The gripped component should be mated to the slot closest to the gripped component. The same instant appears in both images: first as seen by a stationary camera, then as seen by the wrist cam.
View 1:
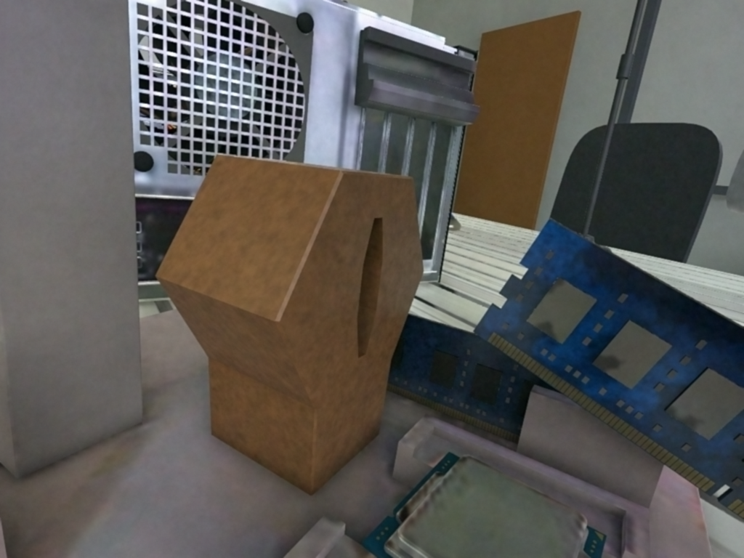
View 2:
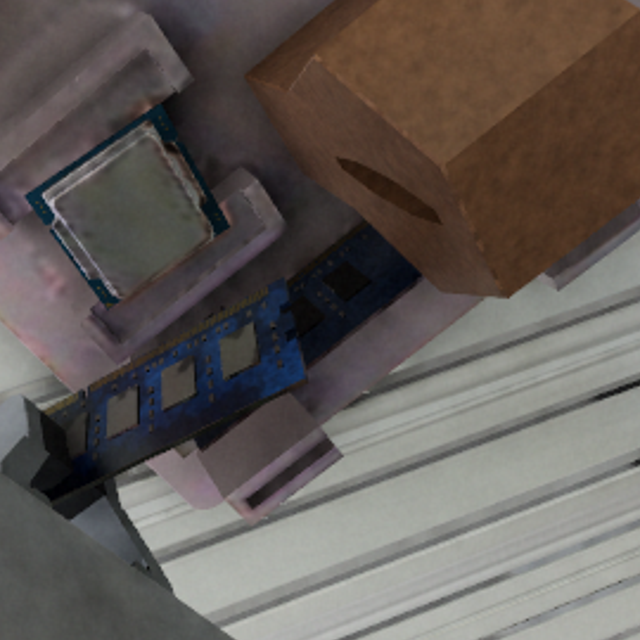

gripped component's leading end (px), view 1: (509, 278)
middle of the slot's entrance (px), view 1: (369, 290)
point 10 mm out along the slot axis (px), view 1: (405, 300)
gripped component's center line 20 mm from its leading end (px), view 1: (595, 332)
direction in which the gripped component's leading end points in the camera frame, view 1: [-0.78, -0.55, 0.30]
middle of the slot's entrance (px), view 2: (384, 187)
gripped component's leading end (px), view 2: (295, 326)
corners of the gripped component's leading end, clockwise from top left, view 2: (283, 277), (286, 281), (308, 381), (305, 377)
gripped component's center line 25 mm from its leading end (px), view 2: (190, 380)
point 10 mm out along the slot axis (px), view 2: (343, 219)
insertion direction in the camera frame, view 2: [0.78, -0.62, -0.09]
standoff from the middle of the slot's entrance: 31.0 mm
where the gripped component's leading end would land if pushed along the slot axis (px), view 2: (423, 225)
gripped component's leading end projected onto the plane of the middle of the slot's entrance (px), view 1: (386, 249)

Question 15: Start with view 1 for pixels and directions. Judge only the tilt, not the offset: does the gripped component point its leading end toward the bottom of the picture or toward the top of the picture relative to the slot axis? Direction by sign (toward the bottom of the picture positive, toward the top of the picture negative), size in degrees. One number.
-19.4

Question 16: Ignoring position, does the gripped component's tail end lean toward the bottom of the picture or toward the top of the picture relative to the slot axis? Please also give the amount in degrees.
19.4 deg down

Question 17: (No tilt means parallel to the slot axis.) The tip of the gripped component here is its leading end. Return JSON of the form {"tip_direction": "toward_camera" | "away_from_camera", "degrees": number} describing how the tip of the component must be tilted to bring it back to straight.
{"tip_direction": "away_from_camera", "degrees": 9.9}

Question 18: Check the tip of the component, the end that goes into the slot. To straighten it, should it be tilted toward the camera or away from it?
Away from it

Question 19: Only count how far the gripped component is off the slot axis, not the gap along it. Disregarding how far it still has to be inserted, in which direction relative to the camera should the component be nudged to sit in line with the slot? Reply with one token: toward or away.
toward

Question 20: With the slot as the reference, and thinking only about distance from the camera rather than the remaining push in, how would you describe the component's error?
Further from the camera than the target

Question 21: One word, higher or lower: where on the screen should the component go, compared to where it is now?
lower

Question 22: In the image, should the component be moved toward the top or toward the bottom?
Bottom

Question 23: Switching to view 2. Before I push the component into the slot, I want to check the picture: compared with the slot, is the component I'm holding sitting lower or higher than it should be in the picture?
lower
